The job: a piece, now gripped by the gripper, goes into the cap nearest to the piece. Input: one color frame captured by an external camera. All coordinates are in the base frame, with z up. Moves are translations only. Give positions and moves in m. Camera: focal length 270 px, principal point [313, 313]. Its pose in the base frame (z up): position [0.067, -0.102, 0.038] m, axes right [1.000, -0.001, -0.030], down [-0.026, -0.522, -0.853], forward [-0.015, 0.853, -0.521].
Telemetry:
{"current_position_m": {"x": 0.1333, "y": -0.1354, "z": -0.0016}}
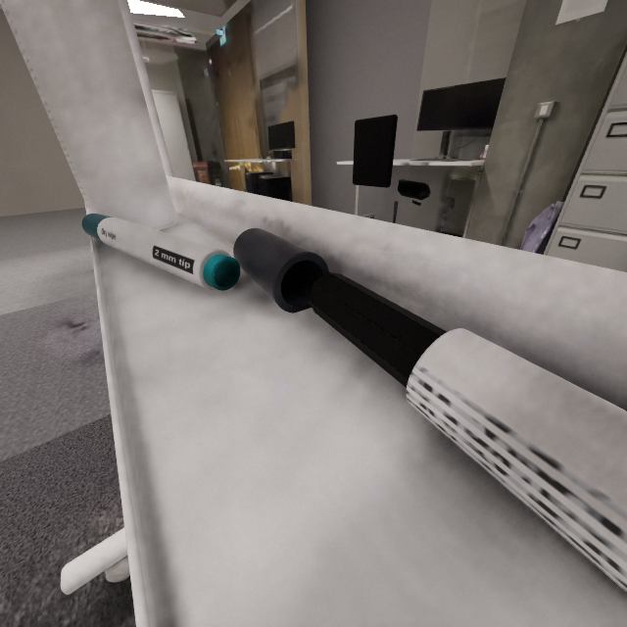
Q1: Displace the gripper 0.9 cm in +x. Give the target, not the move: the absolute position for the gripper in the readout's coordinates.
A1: {"x": 0.1423, "y": -0.1354, "z": -0.0016}
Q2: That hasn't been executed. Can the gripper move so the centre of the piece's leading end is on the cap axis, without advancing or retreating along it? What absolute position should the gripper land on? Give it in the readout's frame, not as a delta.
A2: {"x": 0.1296, "y": -0.1377, "z": -0.0001}
